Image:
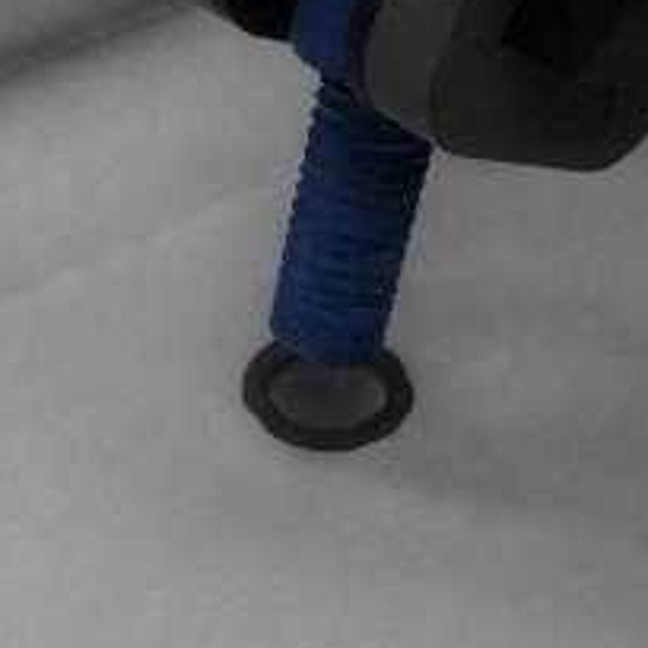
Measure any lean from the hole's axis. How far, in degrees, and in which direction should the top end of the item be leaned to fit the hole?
9° to the left
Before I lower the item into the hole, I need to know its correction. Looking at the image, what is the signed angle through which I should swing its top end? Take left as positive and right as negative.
9°
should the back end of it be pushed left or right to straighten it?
left
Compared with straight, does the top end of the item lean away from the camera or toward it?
away
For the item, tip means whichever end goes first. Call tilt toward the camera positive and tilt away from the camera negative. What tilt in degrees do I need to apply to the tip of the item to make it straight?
-12°
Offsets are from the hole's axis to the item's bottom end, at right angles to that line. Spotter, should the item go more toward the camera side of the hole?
No
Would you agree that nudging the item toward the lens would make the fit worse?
Yes
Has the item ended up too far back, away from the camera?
No
